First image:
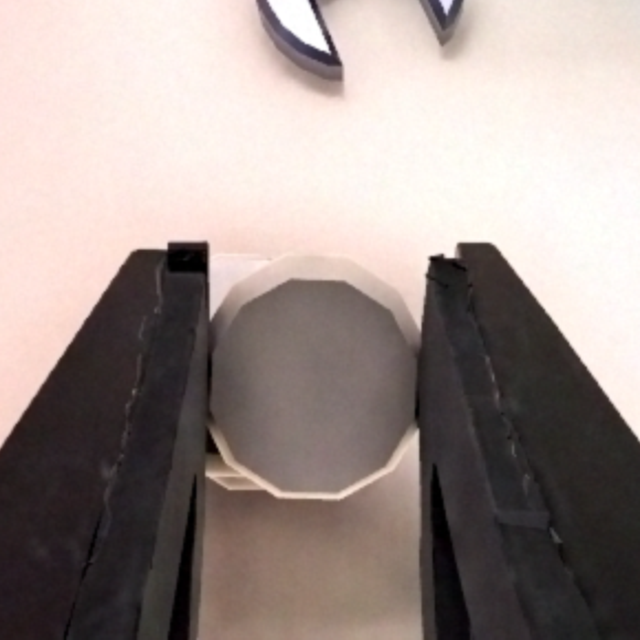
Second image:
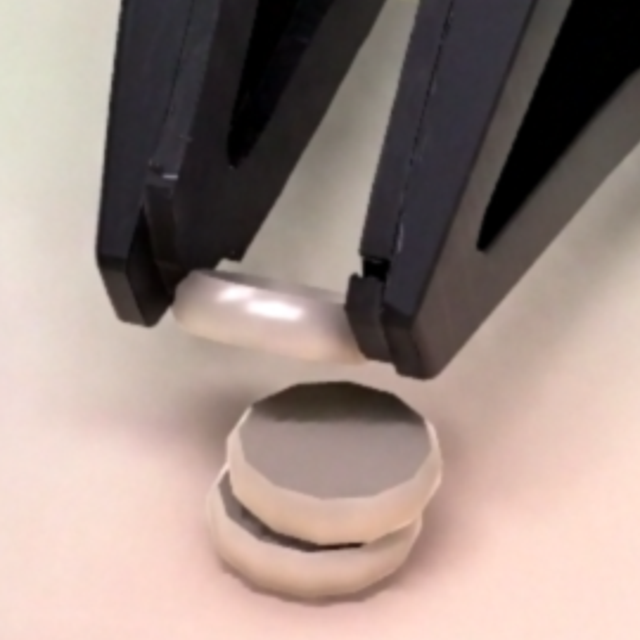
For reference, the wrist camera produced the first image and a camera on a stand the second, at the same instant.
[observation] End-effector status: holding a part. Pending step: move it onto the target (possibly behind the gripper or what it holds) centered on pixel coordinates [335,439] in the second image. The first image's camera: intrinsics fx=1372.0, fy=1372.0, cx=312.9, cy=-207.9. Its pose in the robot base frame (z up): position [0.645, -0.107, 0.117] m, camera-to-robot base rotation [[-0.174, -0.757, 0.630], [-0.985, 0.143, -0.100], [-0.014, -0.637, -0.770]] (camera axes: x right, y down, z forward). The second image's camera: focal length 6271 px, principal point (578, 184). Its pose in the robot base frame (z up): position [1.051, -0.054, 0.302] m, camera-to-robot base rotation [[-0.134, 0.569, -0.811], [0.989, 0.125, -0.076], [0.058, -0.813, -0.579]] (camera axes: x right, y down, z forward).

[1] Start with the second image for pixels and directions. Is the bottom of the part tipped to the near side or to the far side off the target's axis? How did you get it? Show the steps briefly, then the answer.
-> If it were straight, the part would be seen about 53° from end-on
It's seen about 86° from end-on
Its top leans 86 - 53 = 33° to the far side, so its bottom points to the near side
Final answer: Near side
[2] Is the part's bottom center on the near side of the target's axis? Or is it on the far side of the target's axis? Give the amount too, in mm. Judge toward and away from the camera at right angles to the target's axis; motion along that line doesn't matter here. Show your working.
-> The second image: bottom at (275, 345), target at (335, 439)
The first image: bottom at (312, 364), target at (235, 352)
Let g be the gap along the axis, d the offset away from the second image's camera, and s the offset to the right in the second image
s ≈ -4.8 mm
In the second image it looks 6.8 mm out along the axis: 0.79 g + 0.61 d = 6.8
In the first image it looks -2.0 mm out along the axis: 0.31 g - 0.95 d - 0.1 s = -2.0
Solving: g = 5.3 mm, d = 4.3 mm
Final answer: 4.3 mm to the far side
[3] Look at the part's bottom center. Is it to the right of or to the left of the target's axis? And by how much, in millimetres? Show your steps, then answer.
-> Bottom at (275, 345), target at (335, 439)
Gap along the axis ≈ 5.4 mm
Pushed straight on, it lands at (273, 402)
Its miss has a component of 63.2 px left
Scale that way ≈ 13.19 px/mm
Offset = 63.2 / 13.19 = 4.8 mm
Final answer: 4.8 mm left
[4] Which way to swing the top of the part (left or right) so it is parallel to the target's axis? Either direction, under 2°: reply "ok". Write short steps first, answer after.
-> Bottom at (275, 345)
10 mm back along its center line: (300, 216)
If it were straight, that would be at (279, 239)
The difference has a component of 19.7 px right
At about 13.32 px/mm, that's 19.7 / 13.32 = 1.5 mm
Its top leans asin(1.5 / 10) = 9° that way, so its bottom points left
Final answer: Left
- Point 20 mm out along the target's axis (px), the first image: (217, 252)
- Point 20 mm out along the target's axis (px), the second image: (345, 225)
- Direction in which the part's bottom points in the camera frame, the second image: [-0.19, 0.98, 0.04]
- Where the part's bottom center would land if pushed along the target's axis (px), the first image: (313, 387)
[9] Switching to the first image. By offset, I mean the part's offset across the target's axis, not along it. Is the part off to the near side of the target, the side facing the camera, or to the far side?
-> near
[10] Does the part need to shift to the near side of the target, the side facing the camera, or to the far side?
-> far
